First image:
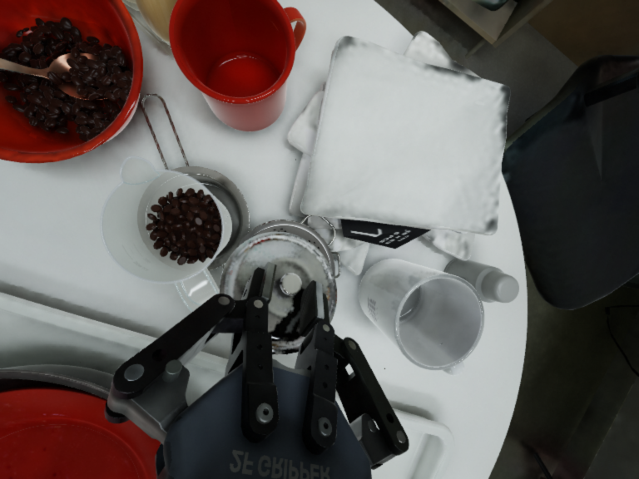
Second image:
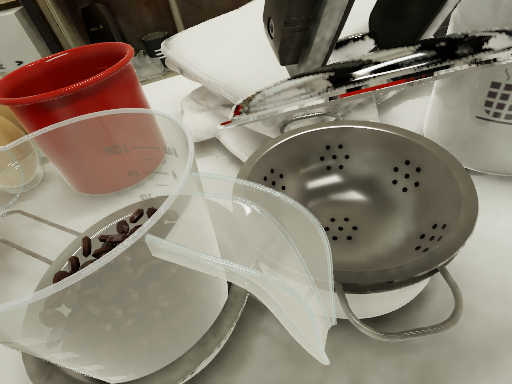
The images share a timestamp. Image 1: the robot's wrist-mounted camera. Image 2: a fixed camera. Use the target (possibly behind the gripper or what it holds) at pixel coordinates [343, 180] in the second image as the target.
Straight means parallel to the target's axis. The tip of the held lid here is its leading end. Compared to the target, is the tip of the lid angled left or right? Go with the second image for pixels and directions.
Right.
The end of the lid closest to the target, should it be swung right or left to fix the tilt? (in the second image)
It should be swung left.
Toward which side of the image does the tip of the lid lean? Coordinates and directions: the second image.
Right
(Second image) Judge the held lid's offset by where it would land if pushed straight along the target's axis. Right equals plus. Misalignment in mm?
4 mm
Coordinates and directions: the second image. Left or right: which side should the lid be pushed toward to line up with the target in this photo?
left
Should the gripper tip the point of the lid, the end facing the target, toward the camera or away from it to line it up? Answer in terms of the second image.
Away from it
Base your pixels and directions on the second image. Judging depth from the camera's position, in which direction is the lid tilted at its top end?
Away from the camera's position
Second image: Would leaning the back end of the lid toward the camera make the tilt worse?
No
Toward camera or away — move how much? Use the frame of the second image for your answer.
3 mm away from the camera.
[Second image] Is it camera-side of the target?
Yes.
